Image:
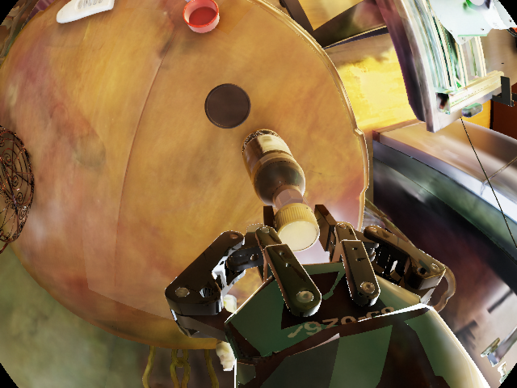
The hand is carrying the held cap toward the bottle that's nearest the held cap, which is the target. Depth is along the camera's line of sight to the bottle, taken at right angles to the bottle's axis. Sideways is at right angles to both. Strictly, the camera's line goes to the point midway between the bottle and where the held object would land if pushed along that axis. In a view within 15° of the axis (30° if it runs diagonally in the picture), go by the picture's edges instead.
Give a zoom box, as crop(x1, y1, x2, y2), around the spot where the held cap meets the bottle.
crop(250, 170, 350, 270)
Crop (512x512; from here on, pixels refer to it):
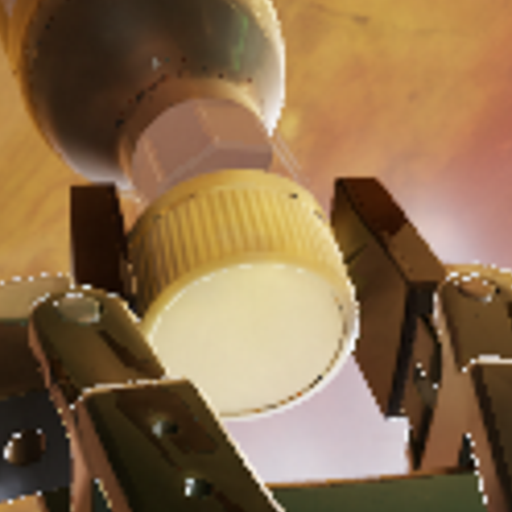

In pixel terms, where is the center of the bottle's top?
(231, 214)

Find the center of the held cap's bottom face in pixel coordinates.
(226, 260)

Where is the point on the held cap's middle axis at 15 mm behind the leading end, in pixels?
(242, 324)

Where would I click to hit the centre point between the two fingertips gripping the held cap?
(219, 237)

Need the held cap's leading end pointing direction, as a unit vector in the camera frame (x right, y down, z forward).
[-0.02, -0.51, 0.86]

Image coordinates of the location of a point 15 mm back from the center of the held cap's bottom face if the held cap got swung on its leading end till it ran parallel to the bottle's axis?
(254, 318)

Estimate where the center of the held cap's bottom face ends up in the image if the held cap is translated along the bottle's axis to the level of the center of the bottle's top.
(212, 229)

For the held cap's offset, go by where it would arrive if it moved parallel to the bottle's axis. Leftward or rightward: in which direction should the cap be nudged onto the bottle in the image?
Rightward

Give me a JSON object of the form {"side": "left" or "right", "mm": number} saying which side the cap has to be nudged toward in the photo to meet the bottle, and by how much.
{"side": "right", "mm": 3.8}

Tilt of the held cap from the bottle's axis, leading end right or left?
Right

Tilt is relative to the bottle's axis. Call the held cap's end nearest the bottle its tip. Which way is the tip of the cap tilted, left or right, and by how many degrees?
Right, 7 degrees

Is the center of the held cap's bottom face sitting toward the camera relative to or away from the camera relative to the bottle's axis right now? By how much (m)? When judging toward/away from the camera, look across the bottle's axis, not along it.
Away, 0.0009 m

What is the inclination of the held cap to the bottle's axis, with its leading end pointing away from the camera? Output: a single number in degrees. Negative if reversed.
0
